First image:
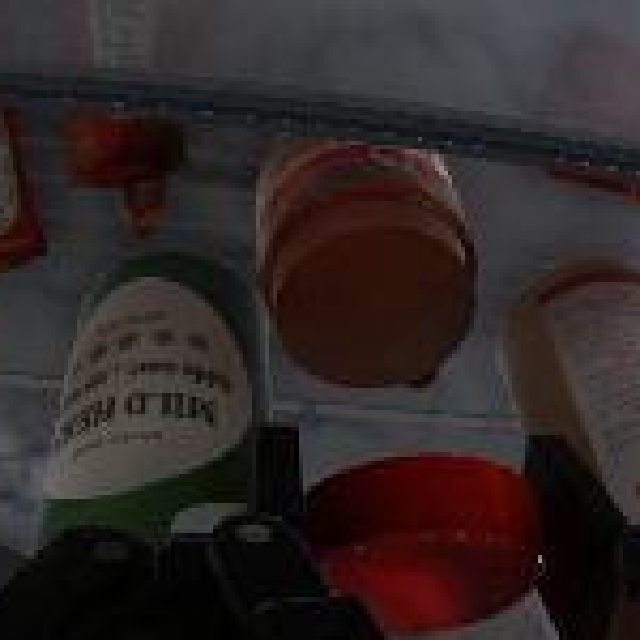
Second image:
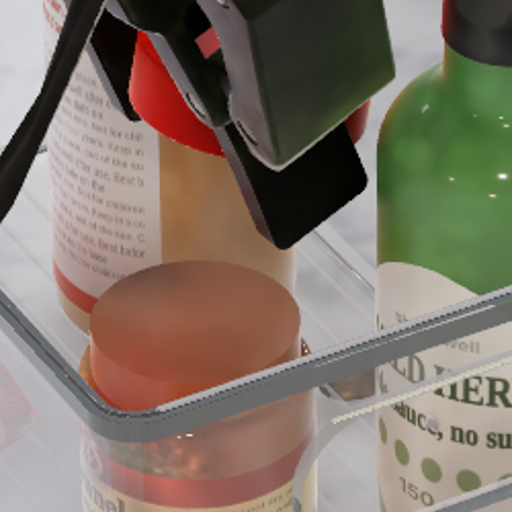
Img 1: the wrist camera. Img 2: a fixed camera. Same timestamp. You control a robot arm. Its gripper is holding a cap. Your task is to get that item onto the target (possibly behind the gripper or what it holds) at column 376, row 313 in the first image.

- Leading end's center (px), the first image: [410, 522]
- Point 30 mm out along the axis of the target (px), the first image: [396, 419]
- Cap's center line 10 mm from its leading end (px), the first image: [416, 574]
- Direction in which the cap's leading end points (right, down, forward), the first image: [0.02, -0.76, 0.65]
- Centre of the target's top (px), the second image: [195, 320]
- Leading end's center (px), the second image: [247, 107]
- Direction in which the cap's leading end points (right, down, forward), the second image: [-0.15, 0.86, 0.48]
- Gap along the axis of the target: 39.9 mm
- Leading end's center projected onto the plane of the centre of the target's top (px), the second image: [251, 284]
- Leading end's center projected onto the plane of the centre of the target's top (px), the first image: [384, 373]
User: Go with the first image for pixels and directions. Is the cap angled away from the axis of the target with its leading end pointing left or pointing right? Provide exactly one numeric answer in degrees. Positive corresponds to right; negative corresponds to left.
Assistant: 3
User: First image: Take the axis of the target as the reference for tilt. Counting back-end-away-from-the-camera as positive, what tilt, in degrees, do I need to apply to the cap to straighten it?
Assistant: -11 degrees
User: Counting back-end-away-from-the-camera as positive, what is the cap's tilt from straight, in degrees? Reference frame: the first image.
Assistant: 11 degrees
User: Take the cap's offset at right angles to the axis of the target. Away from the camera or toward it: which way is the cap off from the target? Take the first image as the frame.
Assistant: away
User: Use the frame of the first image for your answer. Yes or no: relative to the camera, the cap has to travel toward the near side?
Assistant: Yes
